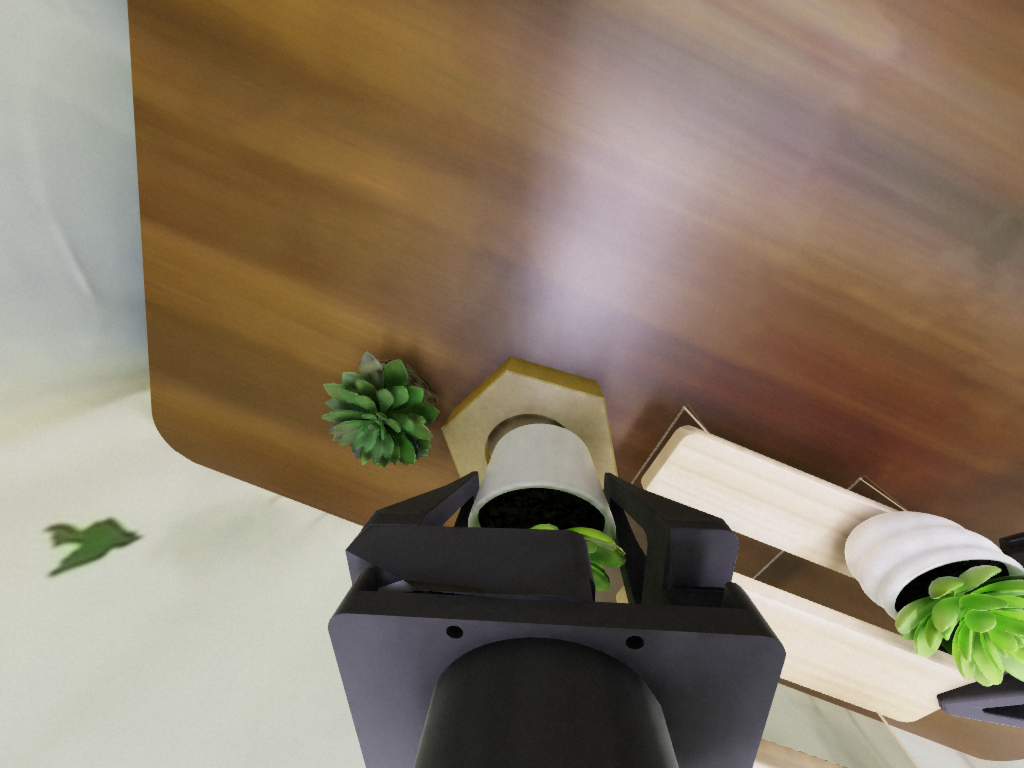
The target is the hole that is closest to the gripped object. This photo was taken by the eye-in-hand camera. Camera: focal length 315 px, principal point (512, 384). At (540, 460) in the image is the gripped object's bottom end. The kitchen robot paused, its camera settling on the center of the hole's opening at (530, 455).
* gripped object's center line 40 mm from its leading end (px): (540, 516)
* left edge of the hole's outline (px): (484, 452)
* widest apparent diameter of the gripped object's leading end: 96 px
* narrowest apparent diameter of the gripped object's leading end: 72 px
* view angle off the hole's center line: 35°
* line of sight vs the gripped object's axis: 43°
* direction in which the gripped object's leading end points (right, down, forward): [0.09, -0.49, 0.87]
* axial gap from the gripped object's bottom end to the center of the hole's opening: 30.8 mm
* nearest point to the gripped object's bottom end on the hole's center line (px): (528, 483)
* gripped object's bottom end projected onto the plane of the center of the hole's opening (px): (541, 434)

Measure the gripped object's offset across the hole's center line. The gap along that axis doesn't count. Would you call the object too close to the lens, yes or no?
Yes

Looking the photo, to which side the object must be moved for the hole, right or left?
Left

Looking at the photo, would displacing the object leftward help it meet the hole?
Yes

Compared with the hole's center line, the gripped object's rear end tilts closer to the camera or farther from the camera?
farther
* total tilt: 8°
